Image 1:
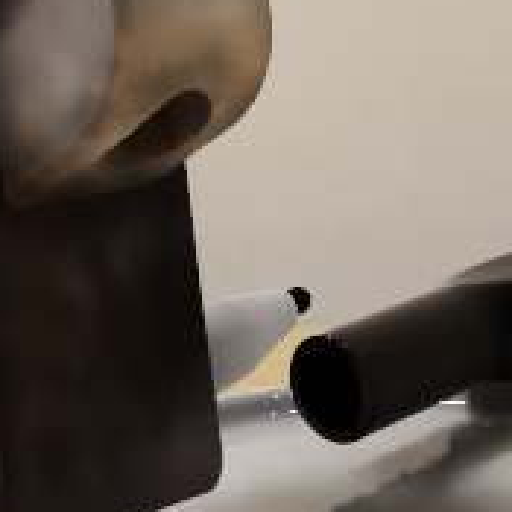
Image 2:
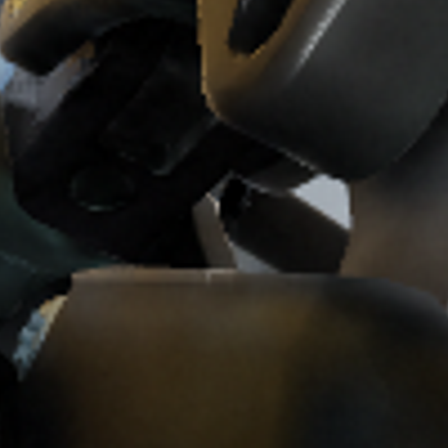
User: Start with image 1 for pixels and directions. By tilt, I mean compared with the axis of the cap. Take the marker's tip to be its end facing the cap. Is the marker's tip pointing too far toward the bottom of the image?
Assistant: No
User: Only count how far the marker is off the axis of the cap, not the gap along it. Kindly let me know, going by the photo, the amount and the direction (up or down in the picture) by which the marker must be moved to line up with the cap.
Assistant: Down, 8 mm
